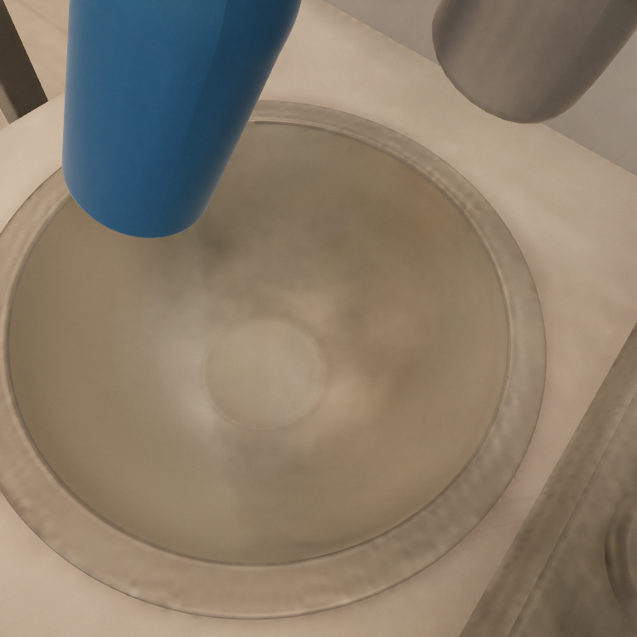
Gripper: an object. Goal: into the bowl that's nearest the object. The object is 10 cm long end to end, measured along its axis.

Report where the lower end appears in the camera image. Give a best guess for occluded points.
[139, 181]
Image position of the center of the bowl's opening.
[268, 294]
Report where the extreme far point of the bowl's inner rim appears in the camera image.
[230, 121]
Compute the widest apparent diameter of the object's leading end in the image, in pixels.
147
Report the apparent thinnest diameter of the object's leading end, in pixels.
111
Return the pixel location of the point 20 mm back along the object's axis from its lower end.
[154, 120]
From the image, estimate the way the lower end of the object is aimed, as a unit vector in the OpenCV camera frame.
[-0.43, 0.37, 0.82]
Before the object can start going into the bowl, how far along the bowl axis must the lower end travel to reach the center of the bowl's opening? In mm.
39 mm
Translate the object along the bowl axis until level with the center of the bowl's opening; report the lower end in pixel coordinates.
[169, 275]
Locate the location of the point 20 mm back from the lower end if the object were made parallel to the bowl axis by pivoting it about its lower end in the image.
[116, 108]
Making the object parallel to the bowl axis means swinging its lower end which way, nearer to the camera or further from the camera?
Nearer
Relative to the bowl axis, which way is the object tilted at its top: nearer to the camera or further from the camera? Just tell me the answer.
Nearer
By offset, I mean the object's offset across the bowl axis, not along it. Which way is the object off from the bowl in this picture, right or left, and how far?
Left, 27 mm
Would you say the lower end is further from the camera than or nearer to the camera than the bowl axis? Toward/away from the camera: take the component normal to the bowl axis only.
Further
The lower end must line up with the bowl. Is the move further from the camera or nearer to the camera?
Nearer
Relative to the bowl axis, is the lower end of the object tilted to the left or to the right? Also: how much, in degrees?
20 degrees left
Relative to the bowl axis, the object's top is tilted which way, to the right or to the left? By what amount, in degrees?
20 degrees right
